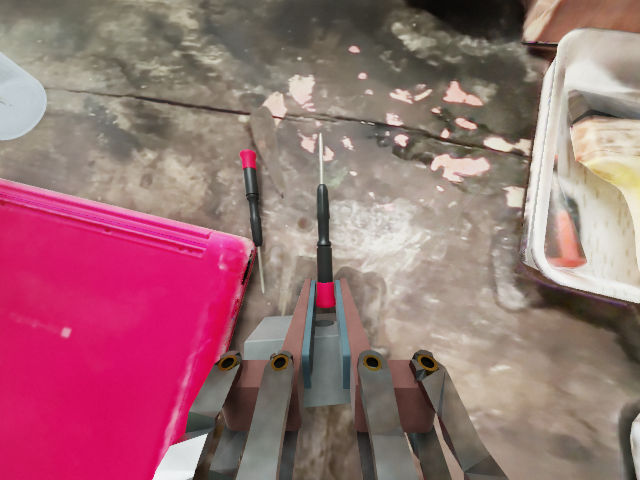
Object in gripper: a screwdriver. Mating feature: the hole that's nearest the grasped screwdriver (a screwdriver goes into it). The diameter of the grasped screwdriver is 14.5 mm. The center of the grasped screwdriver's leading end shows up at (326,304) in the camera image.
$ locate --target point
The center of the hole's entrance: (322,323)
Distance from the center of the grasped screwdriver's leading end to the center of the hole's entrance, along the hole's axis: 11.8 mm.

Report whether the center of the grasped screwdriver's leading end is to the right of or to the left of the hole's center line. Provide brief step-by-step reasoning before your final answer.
Leading end at (326,304), hole at (322,323)
Gap along the axis ≈ 11.8 mm
Pushed straight in, it lands at (326,322)
Its miss has a component of 4.0 px to the right
Scale that way ≈ 1.47 px/mm
Offset = 4.0 / 1.47 = 2.7 mm
=> Right
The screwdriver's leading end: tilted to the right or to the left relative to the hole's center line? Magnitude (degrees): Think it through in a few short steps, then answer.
Leading end at (326,304)
50 mm back along its center line: (323,232)
If it were straight, that would be at (323,233)
The difference has a component of 0.5 px to the right
At about 1.39 px/mm, that's 0.5 / 1.39 = 0.4 mm
Its back end leans asin(0.4 / 50) = 0° that way
=> 0 degrees
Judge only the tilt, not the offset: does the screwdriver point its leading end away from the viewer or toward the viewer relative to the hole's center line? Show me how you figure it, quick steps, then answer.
If it were straight, the screwdriver would be seen about 79° from end-on
It's seen about 75° from end-on
Its back end leans 79 - 75 = 4° toward the viewer, so its leading end points away from the viewer
=> Away
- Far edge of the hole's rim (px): (322,319)
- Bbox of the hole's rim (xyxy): [311, 319, 334, 326]
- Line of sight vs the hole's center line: 74 degrees
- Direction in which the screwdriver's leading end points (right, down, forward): [0.03, 1.00, -0.07]
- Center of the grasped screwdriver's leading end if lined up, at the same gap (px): (322,305)
